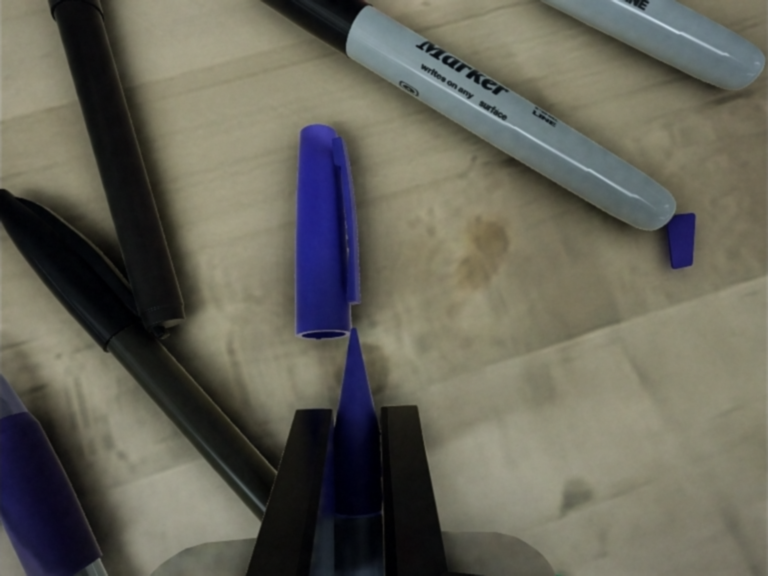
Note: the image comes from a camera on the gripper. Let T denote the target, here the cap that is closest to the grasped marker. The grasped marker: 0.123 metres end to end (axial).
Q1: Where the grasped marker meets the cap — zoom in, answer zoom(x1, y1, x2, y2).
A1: zoom(270, 260, 480, 470)
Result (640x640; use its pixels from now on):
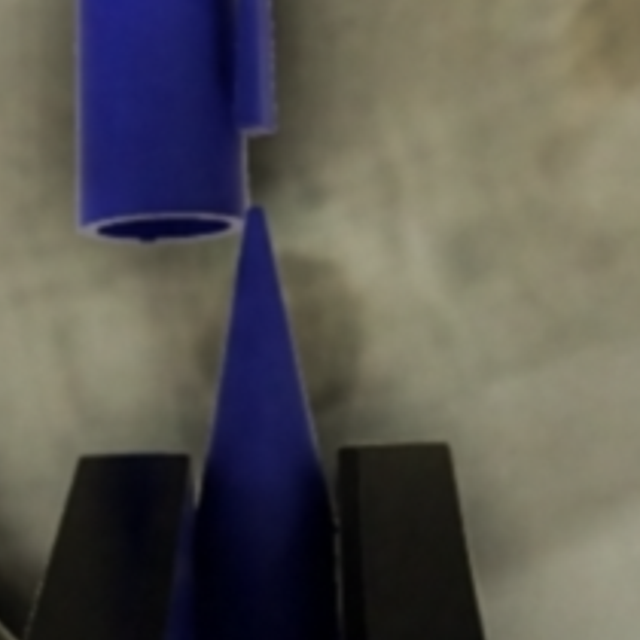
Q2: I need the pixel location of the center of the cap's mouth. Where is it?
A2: (164, 228)
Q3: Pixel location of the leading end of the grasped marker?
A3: (255, 206)
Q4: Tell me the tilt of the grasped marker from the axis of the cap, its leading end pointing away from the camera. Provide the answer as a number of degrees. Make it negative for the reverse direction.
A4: -0.5
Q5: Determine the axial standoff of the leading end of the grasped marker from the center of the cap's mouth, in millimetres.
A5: 0.4 mm
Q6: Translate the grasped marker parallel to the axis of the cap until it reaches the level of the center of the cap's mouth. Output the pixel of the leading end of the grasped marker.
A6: (254, 200)
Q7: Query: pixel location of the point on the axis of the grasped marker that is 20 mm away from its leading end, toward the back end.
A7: (264, 540)
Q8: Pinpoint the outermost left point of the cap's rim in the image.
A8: (95, 231)
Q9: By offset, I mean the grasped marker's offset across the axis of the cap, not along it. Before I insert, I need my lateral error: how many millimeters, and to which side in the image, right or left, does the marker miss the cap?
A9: 6.0 mm, right
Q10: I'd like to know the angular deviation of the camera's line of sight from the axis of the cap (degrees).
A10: 80.8 degrees
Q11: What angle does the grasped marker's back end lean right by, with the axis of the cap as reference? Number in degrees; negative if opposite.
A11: -0.9
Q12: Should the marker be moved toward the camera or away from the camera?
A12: away from the camera
